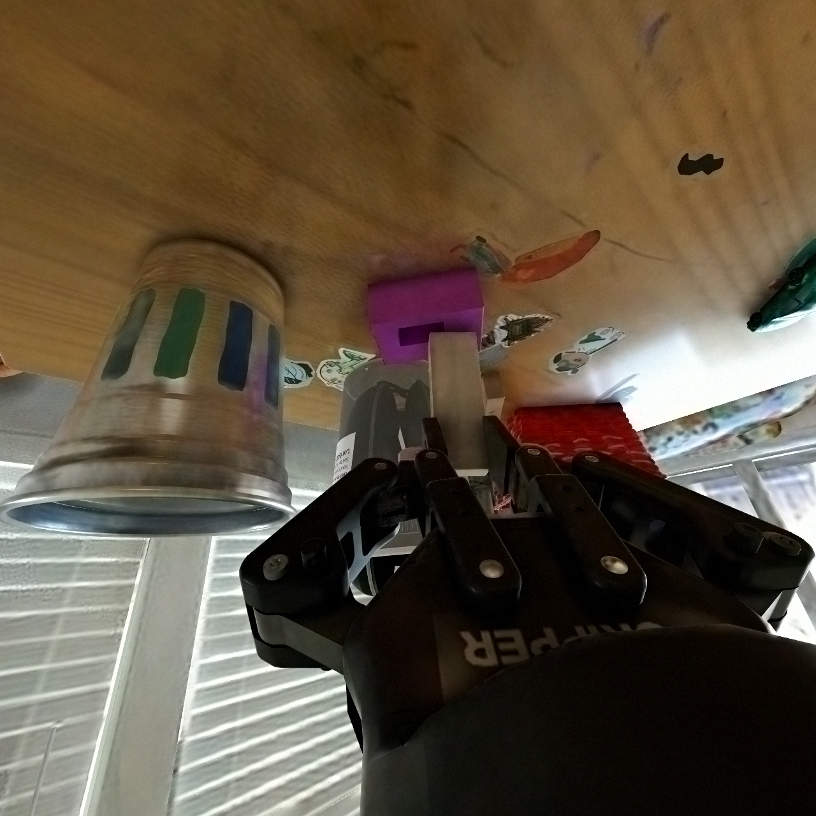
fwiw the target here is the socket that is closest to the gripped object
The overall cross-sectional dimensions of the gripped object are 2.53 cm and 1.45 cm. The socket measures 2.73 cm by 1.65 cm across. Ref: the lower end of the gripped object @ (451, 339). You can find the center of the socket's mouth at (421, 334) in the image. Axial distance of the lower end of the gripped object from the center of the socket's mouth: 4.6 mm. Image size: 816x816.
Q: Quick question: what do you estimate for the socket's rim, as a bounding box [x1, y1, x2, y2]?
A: [395, 321, 446, 346]
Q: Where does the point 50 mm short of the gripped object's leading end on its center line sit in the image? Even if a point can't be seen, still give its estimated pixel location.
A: (457, 422)
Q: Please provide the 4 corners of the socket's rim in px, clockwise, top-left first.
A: (395, 329), (445, 321), (446, 339), (400, 346)
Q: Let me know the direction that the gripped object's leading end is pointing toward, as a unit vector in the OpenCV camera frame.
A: [-0.01, -0.91, 0.41]
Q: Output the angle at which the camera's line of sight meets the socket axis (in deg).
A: 53 deg
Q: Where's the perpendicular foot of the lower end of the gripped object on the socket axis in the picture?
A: (422, 341)
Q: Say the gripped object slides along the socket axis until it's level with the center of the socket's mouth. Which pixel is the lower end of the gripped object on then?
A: (450, 333)
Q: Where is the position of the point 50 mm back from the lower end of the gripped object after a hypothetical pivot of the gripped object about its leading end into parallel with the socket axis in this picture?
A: (463, 421)
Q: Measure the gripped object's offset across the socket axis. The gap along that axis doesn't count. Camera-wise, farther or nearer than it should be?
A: Farther
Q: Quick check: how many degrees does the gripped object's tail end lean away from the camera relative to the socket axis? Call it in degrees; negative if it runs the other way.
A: 1
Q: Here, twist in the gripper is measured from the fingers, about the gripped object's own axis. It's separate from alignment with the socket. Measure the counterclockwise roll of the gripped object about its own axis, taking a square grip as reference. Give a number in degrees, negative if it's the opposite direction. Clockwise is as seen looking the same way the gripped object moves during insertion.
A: 1
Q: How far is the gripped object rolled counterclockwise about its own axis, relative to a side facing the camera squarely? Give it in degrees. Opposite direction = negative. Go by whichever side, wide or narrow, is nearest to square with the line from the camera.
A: -10
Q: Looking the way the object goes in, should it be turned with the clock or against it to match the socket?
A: Against it
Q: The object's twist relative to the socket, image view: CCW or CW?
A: CW
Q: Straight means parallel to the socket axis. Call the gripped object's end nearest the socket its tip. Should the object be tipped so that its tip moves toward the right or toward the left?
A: Its tip should move toward the left.
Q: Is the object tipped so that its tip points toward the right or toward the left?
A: Its tip points toward the right.
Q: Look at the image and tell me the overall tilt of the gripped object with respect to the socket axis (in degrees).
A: 4 deg
